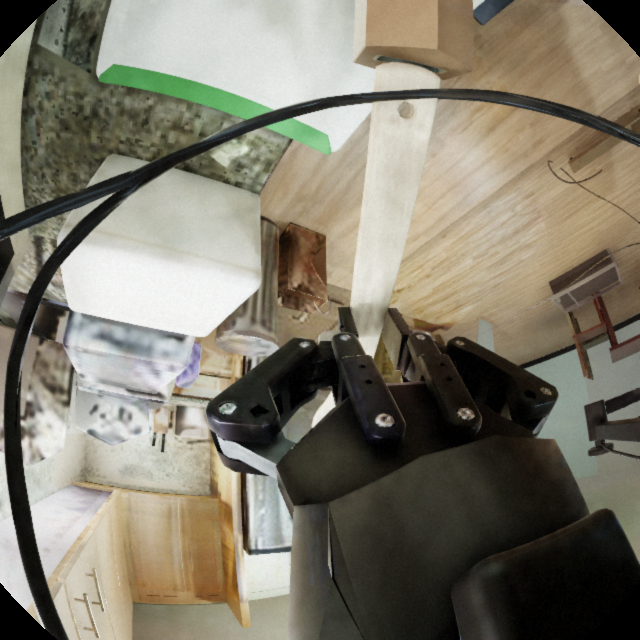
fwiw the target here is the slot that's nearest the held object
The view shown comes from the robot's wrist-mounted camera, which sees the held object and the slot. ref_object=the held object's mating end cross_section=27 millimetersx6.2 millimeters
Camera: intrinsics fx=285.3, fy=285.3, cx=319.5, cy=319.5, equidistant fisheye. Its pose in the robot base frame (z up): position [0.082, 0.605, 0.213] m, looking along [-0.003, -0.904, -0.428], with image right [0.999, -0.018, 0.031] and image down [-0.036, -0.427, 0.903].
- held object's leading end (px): [410, 64]
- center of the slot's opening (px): [410, 64]
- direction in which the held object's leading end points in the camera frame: [0.05, -0.74, -0.67]
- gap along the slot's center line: 2.0 mm
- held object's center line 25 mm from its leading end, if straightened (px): [407, 118]
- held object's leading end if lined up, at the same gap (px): [410, 68]
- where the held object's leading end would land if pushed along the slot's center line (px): [410, 60]
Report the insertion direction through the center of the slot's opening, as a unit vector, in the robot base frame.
[0.07, 0.87, -0.50]
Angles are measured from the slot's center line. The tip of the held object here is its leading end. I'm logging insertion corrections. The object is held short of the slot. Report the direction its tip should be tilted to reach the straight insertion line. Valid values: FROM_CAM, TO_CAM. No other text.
FROM_CAM
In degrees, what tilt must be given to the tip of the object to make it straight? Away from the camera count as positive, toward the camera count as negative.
+7°
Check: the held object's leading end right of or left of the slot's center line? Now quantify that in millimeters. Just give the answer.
left, 0.2 mm
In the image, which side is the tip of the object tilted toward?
Right
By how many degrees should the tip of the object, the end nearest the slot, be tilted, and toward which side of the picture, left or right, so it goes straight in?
3° to the left
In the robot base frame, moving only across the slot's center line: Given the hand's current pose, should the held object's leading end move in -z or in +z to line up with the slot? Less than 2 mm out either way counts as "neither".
-z
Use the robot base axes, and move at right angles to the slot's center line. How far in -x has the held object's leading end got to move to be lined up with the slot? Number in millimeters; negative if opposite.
-1.8
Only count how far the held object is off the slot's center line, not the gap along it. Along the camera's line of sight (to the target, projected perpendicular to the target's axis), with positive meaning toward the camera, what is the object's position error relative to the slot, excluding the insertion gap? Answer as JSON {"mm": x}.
{"mm": 5.7}
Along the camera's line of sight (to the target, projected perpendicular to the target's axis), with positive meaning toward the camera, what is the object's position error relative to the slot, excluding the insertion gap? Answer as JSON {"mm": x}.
{"mm": 5.7}
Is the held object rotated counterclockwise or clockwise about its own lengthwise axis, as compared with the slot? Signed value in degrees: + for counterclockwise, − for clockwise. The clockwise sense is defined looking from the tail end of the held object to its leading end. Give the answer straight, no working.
0
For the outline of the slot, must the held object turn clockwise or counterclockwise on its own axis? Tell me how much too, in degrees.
0 degrees
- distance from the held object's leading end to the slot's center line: 5.7 mm
